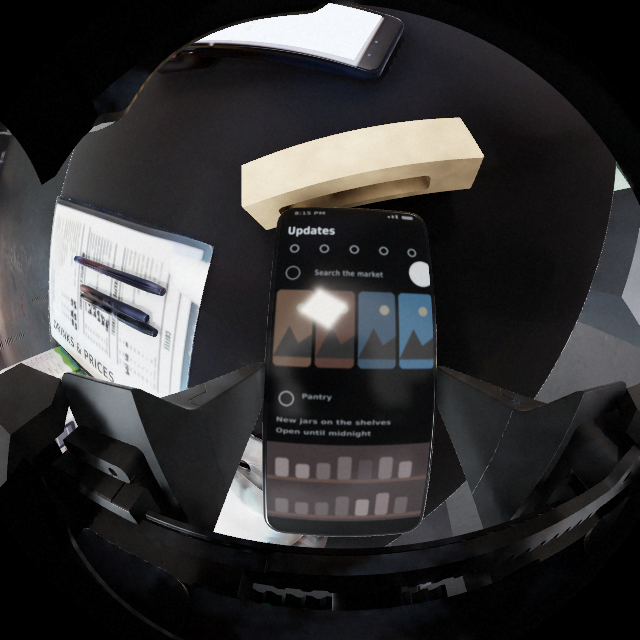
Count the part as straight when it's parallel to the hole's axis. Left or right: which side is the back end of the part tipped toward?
Left

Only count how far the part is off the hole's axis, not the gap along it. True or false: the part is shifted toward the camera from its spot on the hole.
False

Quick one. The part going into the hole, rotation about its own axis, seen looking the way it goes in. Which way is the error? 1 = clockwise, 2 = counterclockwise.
1

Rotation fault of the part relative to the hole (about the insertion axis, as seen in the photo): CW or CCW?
CW

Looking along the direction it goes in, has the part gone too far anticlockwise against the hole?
No

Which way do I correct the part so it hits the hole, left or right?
right

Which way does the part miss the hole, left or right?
left

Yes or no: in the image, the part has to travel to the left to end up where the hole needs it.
No

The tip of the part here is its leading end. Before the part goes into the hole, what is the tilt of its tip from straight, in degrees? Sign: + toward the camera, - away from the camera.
-4°
